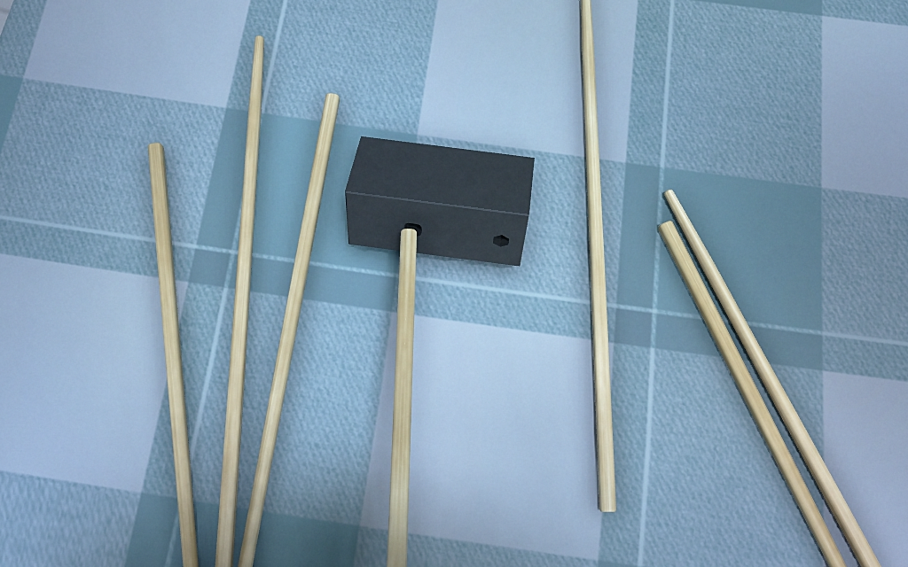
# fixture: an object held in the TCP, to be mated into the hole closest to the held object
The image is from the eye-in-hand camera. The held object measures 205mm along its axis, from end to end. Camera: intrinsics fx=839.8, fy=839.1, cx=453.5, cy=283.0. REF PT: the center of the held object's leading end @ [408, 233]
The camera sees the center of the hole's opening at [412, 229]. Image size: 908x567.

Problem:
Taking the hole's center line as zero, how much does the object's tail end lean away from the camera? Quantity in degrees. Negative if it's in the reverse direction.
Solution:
-1

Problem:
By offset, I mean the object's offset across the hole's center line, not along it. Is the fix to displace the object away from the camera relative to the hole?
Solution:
Yes
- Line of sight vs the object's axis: 47 degrees
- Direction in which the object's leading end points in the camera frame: [-0.01, -0.77, 0.63]
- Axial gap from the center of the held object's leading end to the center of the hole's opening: 7.6 mm
